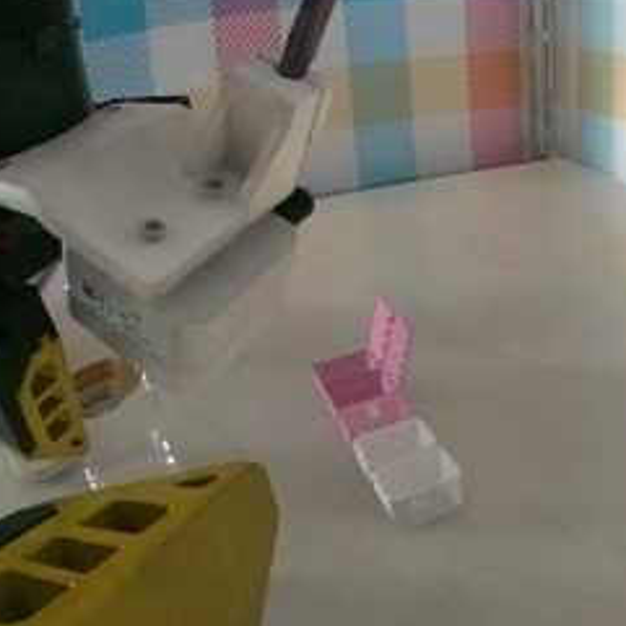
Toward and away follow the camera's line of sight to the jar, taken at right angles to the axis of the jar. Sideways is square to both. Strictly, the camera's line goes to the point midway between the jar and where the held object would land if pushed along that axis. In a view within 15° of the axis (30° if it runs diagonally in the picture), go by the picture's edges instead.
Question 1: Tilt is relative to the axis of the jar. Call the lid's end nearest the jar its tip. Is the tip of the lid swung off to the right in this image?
Yes.
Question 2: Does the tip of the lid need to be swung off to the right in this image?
No.
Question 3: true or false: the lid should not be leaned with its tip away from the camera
true
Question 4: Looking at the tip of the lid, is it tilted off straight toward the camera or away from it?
Away
